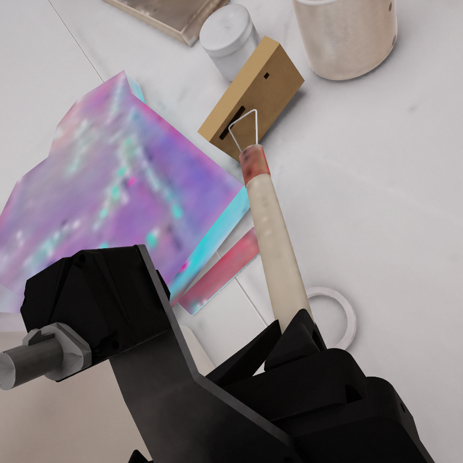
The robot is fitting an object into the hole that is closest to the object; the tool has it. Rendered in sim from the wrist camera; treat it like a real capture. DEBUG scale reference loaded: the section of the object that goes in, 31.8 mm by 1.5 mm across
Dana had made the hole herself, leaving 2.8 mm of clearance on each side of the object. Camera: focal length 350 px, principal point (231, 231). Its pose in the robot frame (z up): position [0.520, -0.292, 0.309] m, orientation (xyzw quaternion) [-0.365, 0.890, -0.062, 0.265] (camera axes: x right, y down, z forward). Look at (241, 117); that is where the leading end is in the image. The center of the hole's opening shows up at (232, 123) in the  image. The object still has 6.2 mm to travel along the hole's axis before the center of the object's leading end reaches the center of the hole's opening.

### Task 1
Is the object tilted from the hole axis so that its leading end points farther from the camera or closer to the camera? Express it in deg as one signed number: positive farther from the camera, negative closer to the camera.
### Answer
+20
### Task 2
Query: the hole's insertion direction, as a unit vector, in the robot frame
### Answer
[1.00, 0.00, 0.00]
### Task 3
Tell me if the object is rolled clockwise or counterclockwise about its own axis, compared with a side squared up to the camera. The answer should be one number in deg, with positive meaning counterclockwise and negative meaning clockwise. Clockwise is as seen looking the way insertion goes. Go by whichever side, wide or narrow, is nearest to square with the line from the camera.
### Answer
+20
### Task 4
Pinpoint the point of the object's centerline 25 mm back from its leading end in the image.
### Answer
(245, 132)
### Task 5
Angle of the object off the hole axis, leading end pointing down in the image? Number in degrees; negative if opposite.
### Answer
-21
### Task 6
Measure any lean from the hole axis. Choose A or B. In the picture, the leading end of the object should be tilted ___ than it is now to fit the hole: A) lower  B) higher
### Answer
A
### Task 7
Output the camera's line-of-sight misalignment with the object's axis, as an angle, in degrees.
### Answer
34
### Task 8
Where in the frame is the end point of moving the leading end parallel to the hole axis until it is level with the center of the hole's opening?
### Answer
(237, 114)
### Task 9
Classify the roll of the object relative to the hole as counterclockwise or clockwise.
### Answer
clockwise
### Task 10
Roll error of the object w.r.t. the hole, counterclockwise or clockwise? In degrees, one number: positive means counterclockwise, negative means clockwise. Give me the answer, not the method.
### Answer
-7
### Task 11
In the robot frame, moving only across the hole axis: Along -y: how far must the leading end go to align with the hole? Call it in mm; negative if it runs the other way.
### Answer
-9
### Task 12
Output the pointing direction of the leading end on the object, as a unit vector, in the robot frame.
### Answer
[0.88, -0.42, -0.24]
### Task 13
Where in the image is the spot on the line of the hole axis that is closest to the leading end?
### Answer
(236, 126)
